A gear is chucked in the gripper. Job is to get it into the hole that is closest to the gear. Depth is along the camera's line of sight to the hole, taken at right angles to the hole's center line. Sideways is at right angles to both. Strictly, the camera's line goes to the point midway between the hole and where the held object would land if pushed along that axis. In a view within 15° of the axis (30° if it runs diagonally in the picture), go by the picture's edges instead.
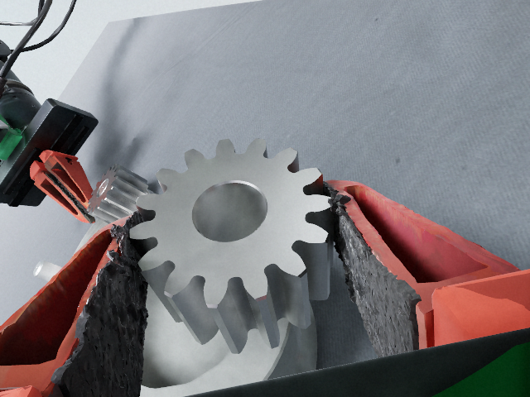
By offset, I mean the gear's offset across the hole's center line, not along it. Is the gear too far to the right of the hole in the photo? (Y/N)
Y
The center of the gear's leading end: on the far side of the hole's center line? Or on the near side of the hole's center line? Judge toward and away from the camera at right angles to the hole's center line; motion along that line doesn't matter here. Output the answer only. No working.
near side
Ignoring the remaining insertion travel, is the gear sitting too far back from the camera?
No.
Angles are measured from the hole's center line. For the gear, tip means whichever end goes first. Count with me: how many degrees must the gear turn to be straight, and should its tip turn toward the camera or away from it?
2 degrees, toward the camera.
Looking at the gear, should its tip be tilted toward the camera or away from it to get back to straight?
toward
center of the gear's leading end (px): (247, 268)
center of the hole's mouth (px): (173, 306)
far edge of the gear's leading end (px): (209, 213)
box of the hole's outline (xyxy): [97, 240, 249, 388]
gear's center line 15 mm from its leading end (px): (237, 236)
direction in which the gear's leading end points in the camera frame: [0.11, 0.61, 0.78]
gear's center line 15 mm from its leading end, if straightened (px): (234, 236)
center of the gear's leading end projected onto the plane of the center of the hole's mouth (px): (263, 309)
